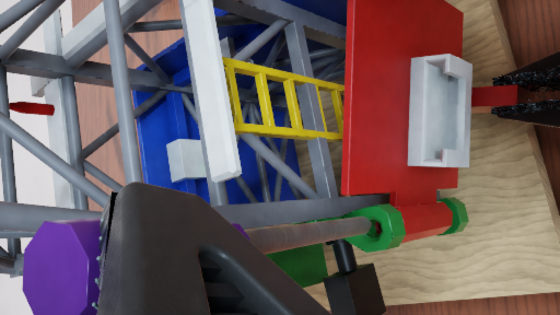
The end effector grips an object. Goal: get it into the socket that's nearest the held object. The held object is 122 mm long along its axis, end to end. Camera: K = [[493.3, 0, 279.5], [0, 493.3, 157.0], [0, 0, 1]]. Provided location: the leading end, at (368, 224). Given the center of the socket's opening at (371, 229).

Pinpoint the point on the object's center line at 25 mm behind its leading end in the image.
(339, 228)
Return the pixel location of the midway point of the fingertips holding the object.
(118, 247)
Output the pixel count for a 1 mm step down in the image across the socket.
2.8
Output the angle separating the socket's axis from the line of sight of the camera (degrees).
31
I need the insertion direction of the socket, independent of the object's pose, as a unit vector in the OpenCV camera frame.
[0.65, 0.02, 0.76]
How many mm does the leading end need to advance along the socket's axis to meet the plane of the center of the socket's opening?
3.6 mm
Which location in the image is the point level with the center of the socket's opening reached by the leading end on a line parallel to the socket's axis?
(374, 223)
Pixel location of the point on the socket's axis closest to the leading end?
(365, 230)
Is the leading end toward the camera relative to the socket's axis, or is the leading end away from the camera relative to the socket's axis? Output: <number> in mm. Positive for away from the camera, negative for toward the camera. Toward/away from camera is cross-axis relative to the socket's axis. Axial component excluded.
-1.6
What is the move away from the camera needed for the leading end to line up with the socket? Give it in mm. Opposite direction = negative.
1.6
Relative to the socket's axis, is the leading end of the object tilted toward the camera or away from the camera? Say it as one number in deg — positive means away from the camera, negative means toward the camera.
10
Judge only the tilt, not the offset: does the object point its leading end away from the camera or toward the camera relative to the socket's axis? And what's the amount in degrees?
10 degrees away
